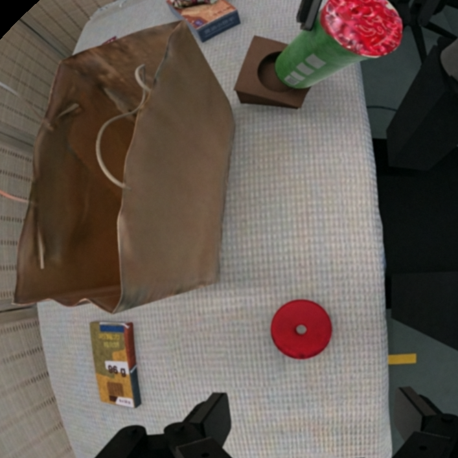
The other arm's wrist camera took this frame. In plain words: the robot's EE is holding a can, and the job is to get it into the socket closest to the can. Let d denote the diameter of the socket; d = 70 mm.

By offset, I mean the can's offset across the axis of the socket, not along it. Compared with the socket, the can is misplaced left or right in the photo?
Right

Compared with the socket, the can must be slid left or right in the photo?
Left

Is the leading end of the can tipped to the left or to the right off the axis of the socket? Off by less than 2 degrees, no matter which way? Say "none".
Left

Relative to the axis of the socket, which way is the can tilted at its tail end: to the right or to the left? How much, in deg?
Right, 8 degrees

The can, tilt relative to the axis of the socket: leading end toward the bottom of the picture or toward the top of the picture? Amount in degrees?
Down, 7 degrees

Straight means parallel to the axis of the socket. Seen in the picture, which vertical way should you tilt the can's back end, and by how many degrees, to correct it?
Down, 7°
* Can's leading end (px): [297, 68]
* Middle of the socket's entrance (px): [280, 71]
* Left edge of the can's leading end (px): [274, 68]
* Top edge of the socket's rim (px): [280, 50]
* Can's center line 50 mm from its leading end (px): [308, 60]
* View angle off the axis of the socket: 7 degrees

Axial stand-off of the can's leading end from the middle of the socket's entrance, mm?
Can't tell exactly from nearly end-on: probably 4 to 53 mm. A side view would settle it.
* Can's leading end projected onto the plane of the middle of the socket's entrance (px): [296, 69]
